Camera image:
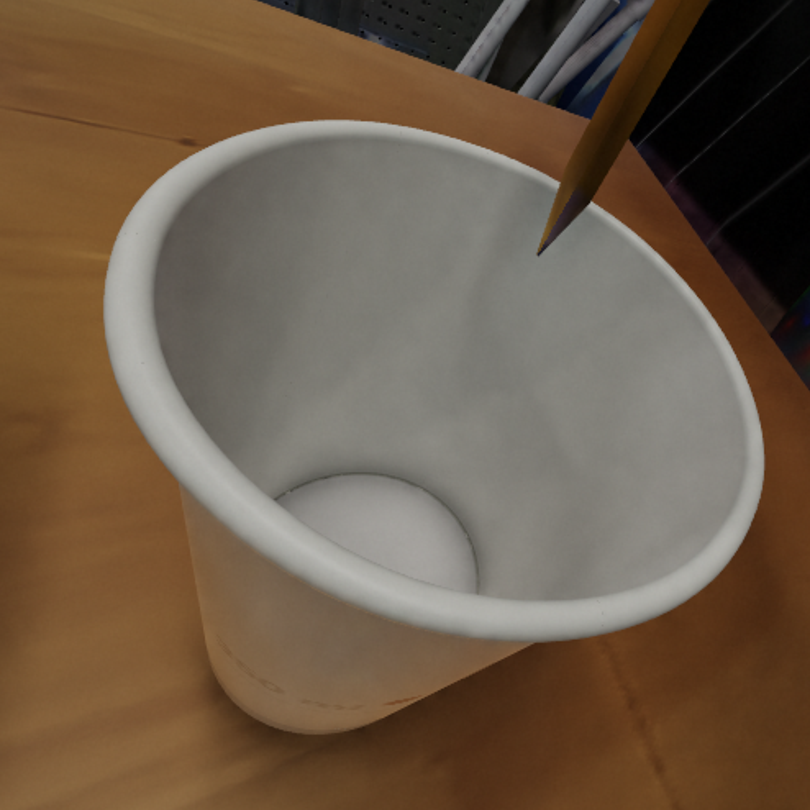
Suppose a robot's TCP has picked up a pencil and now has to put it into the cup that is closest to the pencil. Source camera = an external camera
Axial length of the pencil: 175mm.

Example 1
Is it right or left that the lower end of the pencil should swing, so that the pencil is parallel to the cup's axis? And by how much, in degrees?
left, 1 degree
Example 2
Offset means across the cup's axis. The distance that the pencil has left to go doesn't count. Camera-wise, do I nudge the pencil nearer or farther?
nearer
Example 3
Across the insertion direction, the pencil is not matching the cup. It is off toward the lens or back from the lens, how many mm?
Back from the lens, 12.5 mm.
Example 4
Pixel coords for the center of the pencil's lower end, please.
[537, 254]
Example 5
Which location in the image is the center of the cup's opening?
[527, 309]
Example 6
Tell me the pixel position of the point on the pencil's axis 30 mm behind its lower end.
[630, 89]
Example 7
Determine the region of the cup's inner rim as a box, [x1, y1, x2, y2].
[148, 128, 749, 599]
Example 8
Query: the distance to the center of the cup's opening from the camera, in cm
8.3 cm
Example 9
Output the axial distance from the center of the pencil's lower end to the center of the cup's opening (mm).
1.2 mm
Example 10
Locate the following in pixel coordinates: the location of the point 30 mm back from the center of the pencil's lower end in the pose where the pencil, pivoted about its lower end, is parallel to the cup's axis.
[632, 91]
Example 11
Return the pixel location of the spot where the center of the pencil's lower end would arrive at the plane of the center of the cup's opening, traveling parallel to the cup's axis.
[534, 260]
